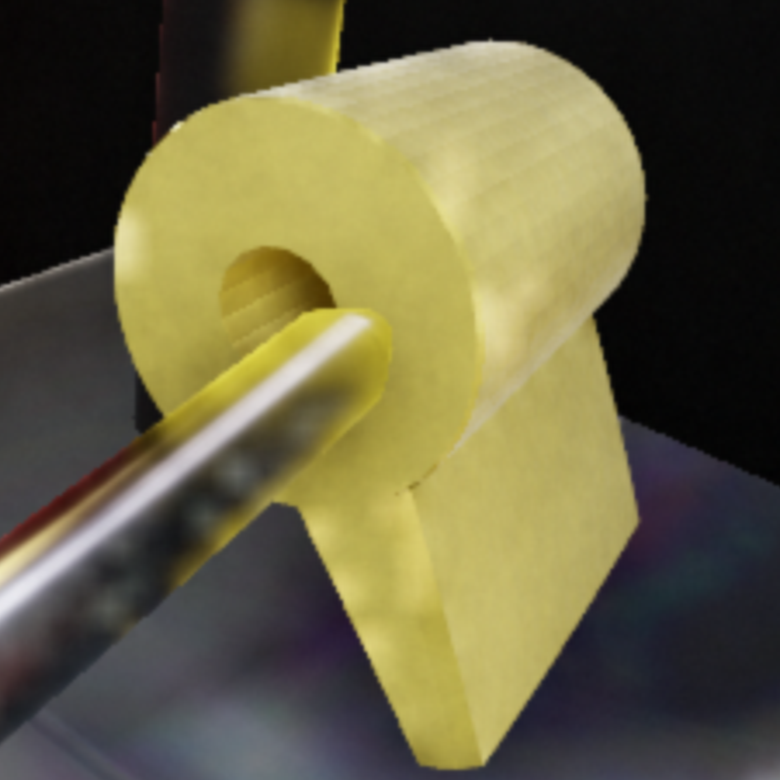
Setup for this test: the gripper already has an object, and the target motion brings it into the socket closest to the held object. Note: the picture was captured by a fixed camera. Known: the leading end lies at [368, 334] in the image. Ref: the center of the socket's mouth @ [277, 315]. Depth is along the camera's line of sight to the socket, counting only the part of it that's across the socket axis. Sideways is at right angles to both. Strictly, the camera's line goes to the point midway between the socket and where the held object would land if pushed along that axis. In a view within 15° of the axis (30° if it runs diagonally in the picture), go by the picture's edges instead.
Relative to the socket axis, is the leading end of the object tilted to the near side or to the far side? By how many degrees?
3 deg to the near side
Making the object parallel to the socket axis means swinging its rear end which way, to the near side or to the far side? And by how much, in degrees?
3 deg to the near side
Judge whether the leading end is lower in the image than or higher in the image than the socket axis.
lower
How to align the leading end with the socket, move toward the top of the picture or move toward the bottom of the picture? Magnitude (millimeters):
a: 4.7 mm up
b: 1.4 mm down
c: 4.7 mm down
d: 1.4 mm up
a
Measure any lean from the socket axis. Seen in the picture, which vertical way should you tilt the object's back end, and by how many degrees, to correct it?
Up, 4°
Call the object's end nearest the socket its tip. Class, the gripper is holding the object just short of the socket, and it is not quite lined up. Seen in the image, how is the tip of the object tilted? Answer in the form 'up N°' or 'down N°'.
up 4°
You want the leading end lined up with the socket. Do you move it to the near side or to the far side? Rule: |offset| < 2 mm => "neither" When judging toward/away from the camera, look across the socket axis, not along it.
far side
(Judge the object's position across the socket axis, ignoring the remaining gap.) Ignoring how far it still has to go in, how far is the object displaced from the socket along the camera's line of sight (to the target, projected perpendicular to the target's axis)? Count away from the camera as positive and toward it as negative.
-7.2 mm
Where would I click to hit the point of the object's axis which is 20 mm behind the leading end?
[211, 466]
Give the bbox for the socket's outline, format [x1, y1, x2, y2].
[219, 246, 339, 381]
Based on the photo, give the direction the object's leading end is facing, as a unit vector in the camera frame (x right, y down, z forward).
[0.62, -0.42, 0.66]
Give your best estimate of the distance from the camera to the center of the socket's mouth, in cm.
8.4 cm
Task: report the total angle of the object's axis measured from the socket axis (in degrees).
5
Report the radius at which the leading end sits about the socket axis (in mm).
8.6
